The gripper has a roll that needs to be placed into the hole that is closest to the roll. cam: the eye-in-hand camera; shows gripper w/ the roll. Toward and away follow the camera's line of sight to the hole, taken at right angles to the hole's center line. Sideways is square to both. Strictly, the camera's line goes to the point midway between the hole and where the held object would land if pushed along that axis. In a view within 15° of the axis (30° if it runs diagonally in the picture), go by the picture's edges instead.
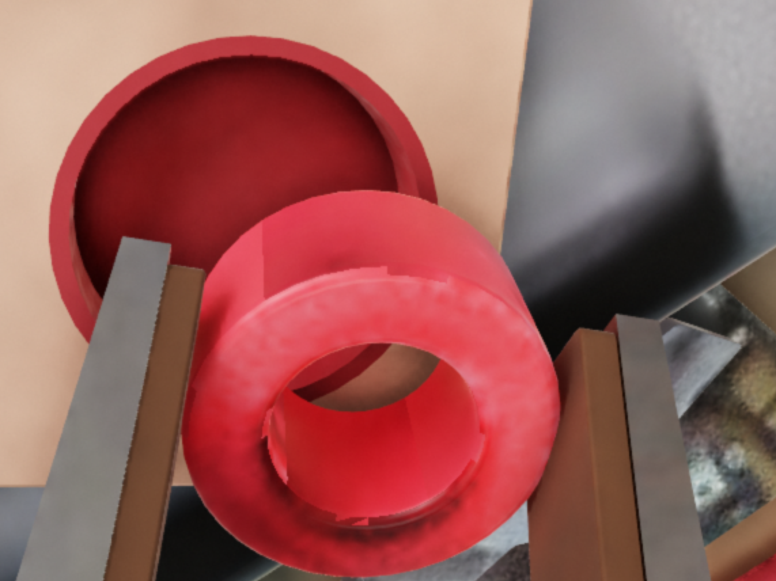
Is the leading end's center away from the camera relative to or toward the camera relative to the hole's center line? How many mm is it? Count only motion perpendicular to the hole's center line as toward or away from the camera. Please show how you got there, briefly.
Leading end at (357, 337), hole at (251, 232)
Gap along the axis ≈ 7.6 mm
Pushed straight in, it lands at (341, 312)
Its miss has a component of 114.7 px away from the camera
Scale that way ≈ 9.62 px/mm
Offset = 114.7 / 9.62 = 11.9 mm
So: away, 11.9 mm
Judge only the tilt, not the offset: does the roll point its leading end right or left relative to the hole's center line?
right
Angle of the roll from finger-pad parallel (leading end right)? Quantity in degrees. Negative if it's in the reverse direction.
-3
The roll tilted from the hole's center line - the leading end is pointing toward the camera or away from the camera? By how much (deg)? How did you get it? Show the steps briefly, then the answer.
If it were straight, the roll would be seen about 23° from end-on
It's seen about 32° from end-on
Its back end leans 32 - 23 = 9° away from the camera, so its leading end points toward the camera
So: toward, 9°
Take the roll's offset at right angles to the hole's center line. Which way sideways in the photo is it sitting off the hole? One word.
right
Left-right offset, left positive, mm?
-3.7 mm
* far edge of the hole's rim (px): (333, 372)
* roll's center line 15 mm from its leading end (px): (374, 435)
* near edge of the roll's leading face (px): (277, 206)
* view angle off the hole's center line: 15°
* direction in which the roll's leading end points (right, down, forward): [-0.10, -0.42, 0.90]
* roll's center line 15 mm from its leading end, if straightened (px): (396, 397)
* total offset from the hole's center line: 12.5 mm
